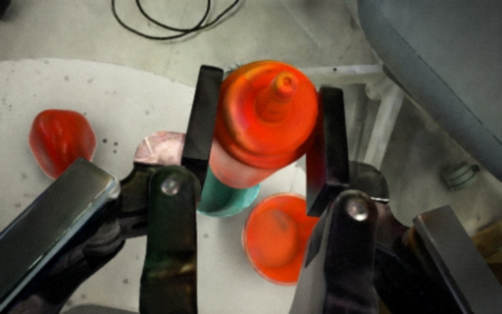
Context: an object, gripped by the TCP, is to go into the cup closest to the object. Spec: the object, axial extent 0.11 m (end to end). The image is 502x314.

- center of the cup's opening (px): (220, 175)
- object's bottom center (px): (241, 155)
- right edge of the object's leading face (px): (273, 157)
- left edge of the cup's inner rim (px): (178, 173)
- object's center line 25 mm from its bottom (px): (247, 151)
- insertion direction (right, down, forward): [-0.21, 0.20, 0.96]
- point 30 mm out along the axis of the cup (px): (228, 165)
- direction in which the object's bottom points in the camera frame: [-0.13, 0.08, 0.99]
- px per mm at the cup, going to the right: 1.8
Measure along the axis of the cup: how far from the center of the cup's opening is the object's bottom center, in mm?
Unclear when looking along the axis: about 3 to 26 mm. A side view would help.
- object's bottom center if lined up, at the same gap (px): (226, 168)
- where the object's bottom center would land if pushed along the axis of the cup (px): (233, 163)
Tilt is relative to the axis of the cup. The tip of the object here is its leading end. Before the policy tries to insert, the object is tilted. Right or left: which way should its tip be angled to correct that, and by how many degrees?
Left, 5 degrees
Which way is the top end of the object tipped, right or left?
It's tipped left.
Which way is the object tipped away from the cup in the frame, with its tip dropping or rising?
rising
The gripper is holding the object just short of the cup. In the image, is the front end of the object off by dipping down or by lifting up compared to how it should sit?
up
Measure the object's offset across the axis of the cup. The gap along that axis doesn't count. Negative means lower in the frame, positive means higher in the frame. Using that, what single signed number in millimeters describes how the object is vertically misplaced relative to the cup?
+6.8 mm
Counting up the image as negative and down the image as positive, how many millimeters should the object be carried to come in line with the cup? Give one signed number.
+6.8 mm
